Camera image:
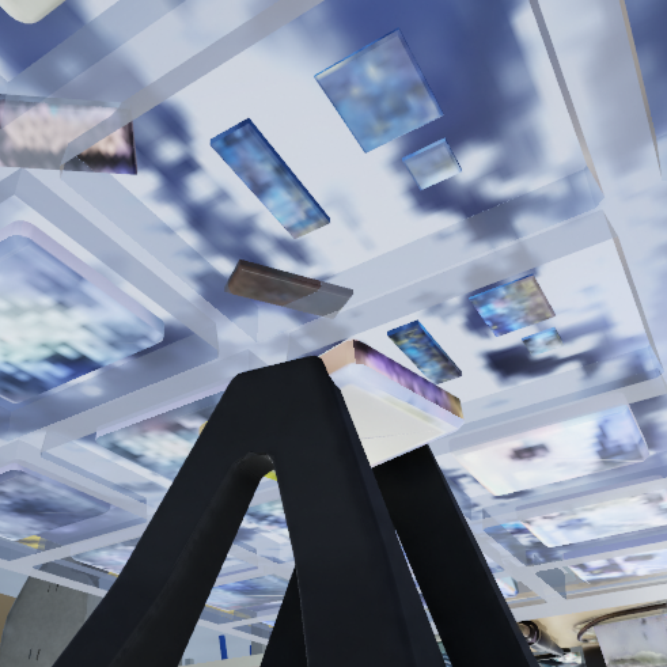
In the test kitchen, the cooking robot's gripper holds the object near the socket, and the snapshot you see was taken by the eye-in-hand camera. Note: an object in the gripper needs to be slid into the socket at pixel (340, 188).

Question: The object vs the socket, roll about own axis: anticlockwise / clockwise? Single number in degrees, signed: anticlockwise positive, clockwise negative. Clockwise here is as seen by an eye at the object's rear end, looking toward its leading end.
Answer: +12

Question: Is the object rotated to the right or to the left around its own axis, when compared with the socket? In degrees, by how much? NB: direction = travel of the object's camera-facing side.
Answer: Left, 12°

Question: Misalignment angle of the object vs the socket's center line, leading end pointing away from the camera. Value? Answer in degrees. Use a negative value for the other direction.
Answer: 0

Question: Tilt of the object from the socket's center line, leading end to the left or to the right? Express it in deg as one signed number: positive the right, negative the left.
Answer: -2

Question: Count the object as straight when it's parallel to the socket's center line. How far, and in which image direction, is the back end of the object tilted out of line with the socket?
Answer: 2° to the right

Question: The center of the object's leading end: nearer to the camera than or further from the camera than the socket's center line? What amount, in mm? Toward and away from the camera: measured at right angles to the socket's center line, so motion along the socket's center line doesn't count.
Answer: Further, 41.9 mm

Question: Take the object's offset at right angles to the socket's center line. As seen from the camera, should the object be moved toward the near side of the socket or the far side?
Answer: near
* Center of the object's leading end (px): [327, 411]
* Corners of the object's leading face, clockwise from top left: [194, 424], [352, 331], [464, 397], [309, 468]
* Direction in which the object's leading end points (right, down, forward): [-0.06, -0.89, 0.46]
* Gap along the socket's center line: 3.1 mm
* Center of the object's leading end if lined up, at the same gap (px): [341, 210]
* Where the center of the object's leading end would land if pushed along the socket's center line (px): [326, 393]
